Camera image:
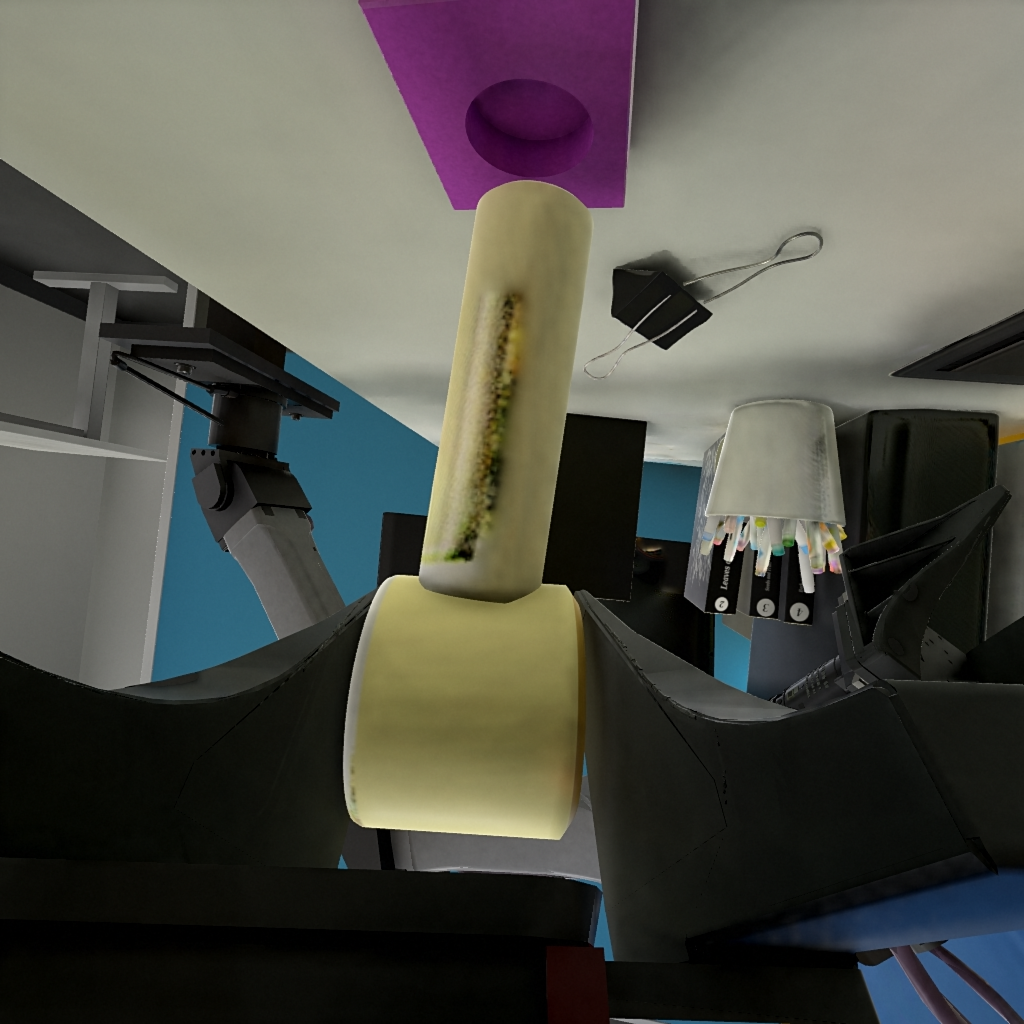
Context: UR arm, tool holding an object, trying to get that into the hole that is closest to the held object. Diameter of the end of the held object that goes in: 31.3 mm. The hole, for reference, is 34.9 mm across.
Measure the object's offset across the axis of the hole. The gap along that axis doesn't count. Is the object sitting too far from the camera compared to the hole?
No
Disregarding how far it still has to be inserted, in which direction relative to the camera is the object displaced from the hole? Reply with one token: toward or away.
toward
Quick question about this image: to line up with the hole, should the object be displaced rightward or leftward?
It should be displaced leftward.
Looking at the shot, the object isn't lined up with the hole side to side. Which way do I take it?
Left
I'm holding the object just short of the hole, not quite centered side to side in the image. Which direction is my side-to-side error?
Rightward.
